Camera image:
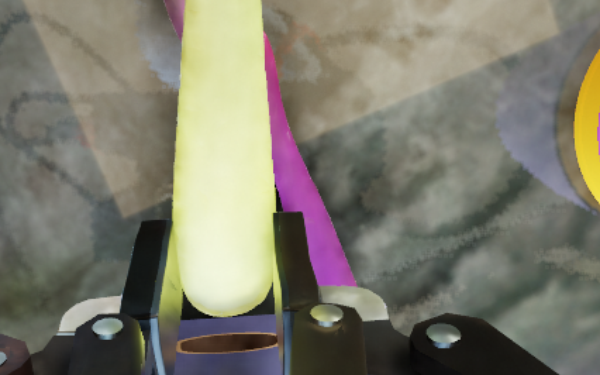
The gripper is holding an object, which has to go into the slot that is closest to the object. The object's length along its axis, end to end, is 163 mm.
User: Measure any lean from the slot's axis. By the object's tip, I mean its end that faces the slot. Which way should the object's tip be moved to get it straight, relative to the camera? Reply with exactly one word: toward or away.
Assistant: away

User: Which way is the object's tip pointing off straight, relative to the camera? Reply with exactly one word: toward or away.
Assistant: toward
